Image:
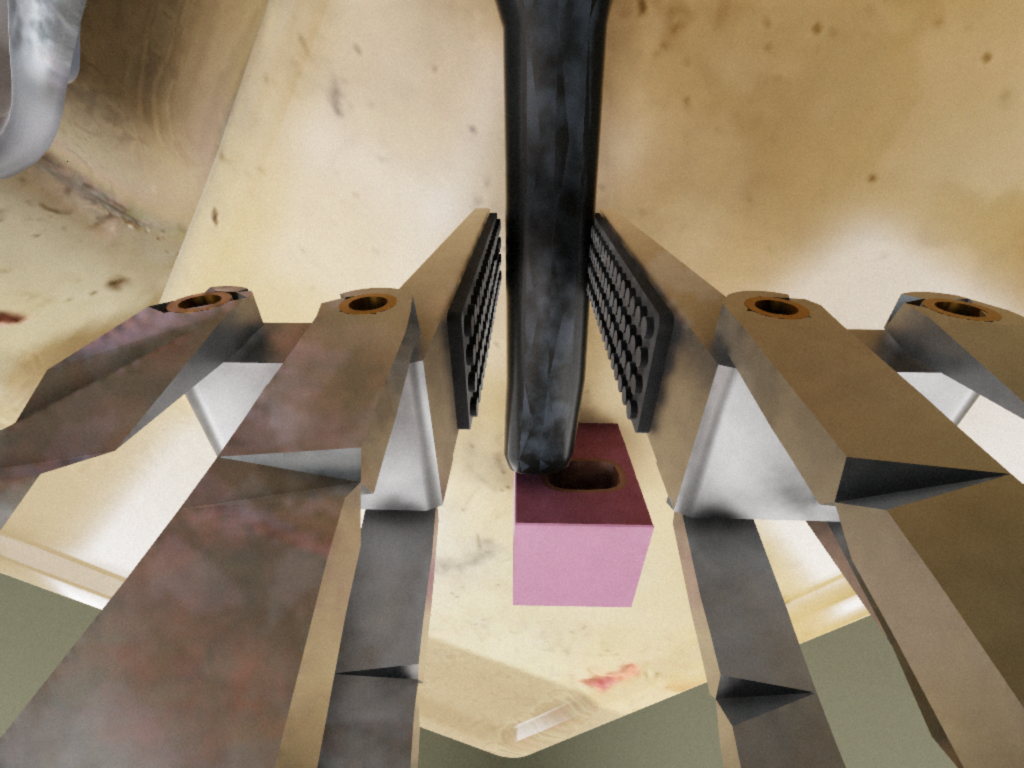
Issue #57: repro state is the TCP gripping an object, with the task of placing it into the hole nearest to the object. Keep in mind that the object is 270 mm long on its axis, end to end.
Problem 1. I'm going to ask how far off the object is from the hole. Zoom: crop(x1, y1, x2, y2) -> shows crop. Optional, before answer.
crop(390, 250, 720, 580)
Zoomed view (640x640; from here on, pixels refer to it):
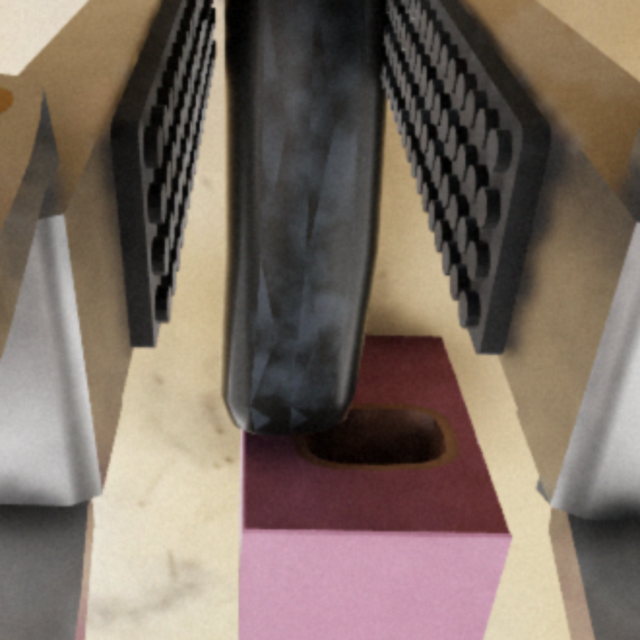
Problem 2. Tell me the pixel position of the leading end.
(285, 421)
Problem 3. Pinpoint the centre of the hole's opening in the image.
(374, 435)
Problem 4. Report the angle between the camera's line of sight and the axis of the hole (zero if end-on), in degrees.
47.3°
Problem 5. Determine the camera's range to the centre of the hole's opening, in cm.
16.2 cm
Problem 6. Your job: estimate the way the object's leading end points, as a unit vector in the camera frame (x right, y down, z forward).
[0.00, 0.86, 0.51]
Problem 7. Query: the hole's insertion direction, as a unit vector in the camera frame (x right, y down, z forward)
[-0.01, 0.85, 0.52]
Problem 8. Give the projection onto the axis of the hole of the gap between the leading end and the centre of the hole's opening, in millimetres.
2 mm
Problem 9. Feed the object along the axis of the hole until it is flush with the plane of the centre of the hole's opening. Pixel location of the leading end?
(284, 427)
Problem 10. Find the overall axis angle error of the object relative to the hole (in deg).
1.2°
